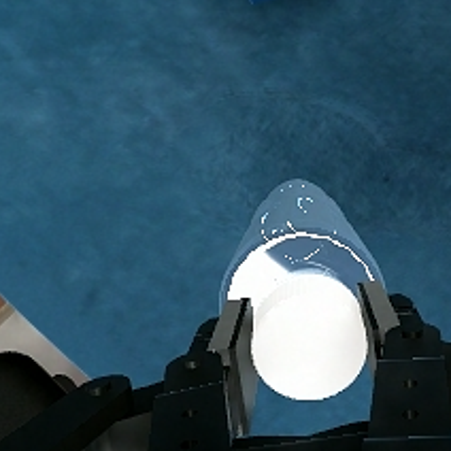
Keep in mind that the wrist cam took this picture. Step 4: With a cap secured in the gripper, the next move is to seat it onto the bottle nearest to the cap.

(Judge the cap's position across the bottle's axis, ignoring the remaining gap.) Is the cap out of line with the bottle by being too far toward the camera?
Yes

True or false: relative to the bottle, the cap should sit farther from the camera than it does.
True

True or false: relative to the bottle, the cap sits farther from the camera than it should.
False

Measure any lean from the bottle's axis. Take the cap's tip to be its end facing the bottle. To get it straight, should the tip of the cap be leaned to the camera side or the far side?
Lean it 6.8° to the far side.

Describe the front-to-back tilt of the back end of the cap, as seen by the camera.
Leaning away from the camera

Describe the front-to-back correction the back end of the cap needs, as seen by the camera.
Leaning toward the camera
